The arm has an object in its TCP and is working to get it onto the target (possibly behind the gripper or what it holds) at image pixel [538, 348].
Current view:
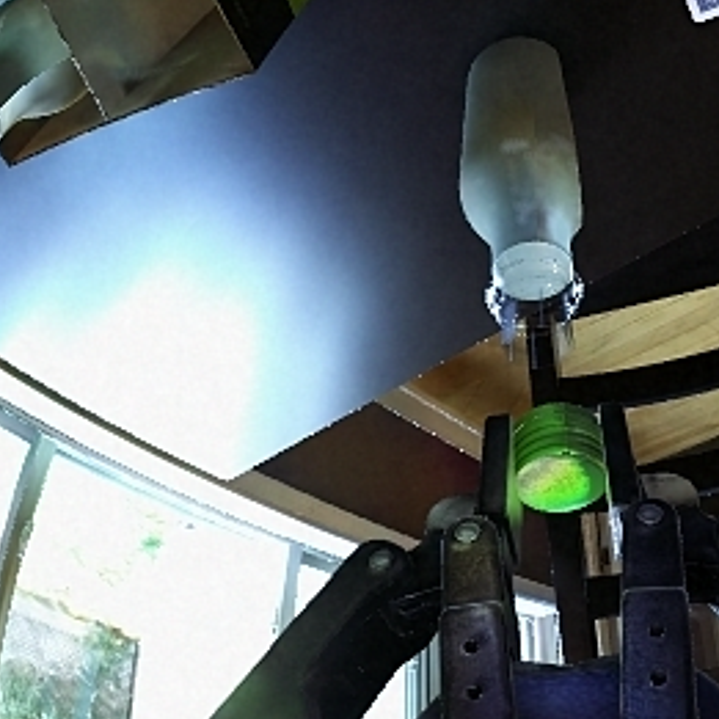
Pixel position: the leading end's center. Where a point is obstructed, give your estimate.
(556, 434)

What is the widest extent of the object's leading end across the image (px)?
94 px

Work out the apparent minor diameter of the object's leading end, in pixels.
62 px

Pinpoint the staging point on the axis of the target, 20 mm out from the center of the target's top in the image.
(543, 408)

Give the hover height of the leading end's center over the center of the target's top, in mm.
21.1 mm

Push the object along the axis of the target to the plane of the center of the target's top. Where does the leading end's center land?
(550, 373)

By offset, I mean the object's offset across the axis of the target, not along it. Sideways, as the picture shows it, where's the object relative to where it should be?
Too far right

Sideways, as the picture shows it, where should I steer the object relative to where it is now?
Further left

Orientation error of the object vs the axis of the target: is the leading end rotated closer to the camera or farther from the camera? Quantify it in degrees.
farther, 11 degrees

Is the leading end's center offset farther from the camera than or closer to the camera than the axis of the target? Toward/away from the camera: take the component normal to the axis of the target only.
farther

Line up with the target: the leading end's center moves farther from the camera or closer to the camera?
closer

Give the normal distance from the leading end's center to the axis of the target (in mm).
12.7 mm
